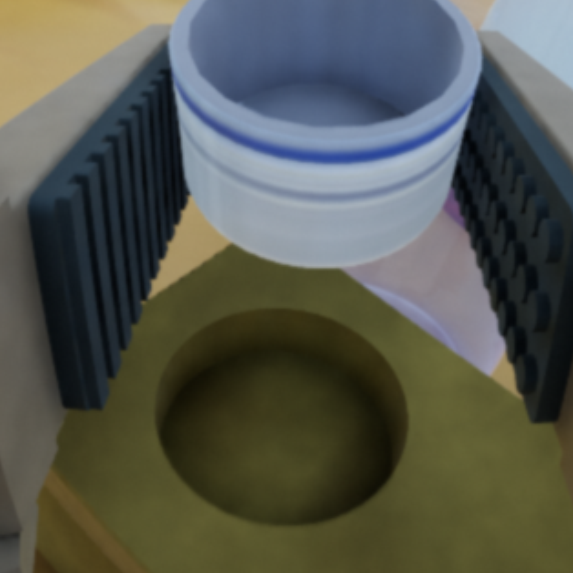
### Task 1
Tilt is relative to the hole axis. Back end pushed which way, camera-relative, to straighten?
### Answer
Away from the camera.

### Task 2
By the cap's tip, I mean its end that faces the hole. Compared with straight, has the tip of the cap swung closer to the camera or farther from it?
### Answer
farther

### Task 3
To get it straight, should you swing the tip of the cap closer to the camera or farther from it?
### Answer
closer

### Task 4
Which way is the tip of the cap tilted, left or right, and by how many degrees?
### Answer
Right, 3 degrees

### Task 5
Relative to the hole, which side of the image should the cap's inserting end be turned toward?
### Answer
Left

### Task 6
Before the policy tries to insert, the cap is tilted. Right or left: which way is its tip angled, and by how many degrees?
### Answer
Right, 3 degrees

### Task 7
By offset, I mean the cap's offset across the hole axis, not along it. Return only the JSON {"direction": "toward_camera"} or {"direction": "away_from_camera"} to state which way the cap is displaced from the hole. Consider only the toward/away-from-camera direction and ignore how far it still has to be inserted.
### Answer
{"direction": "away_from_camera"}
